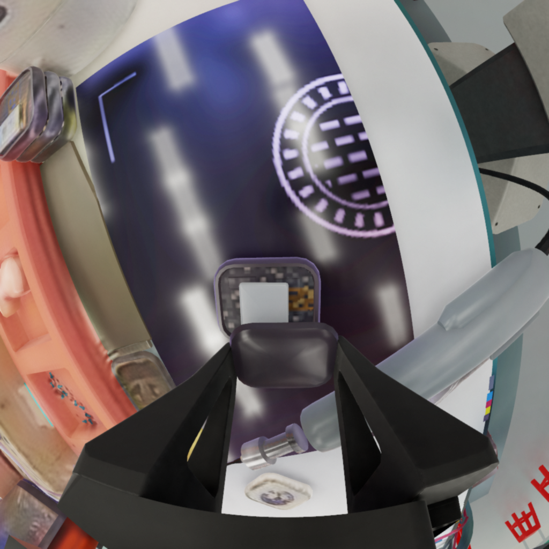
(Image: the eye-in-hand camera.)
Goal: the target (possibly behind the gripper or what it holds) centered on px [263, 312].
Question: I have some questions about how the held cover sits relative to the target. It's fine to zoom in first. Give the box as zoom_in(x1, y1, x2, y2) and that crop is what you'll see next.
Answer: zoom_in(230, 250, 450, 470)
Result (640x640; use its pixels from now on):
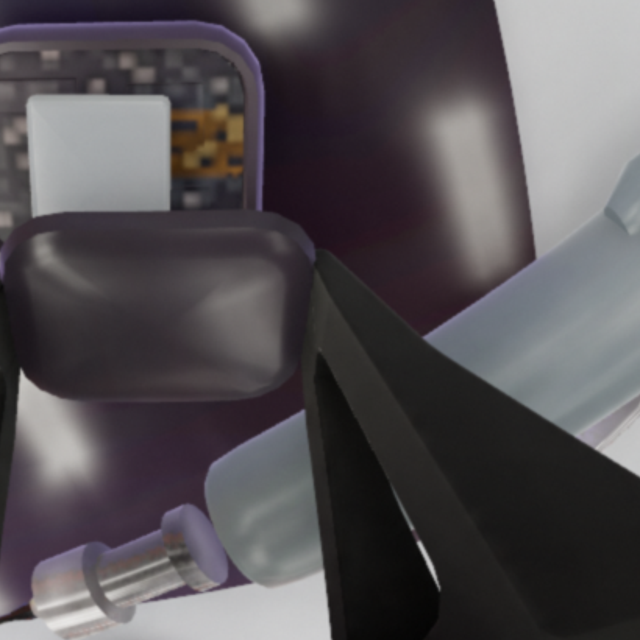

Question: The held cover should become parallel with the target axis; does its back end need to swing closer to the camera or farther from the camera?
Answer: closer

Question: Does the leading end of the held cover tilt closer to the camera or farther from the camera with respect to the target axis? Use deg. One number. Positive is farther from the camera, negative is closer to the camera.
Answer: -12.5

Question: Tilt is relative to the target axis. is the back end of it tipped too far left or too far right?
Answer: right

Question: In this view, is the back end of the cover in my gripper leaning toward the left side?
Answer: No

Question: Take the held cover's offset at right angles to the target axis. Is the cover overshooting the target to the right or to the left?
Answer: right

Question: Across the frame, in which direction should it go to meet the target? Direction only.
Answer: left

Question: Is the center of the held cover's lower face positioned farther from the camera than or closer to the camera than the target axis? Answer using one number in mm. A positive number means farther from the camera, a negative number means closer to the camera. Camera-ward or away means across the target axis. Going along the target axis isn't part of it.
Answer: 15.7

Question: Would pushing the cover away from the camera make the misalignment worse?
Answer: Yes
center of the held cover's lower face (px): (158, 308)
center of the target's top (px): (98, 181)
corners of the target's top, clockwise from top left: (23, 98), (171, 98), (170, 258), (32, 255)
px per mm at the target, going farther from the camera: 6.6
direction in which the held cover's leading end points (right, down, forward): [0.03, -0.45, 0.89]
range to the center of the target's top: 11.1 cm
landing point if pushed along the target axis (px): (159, 287)
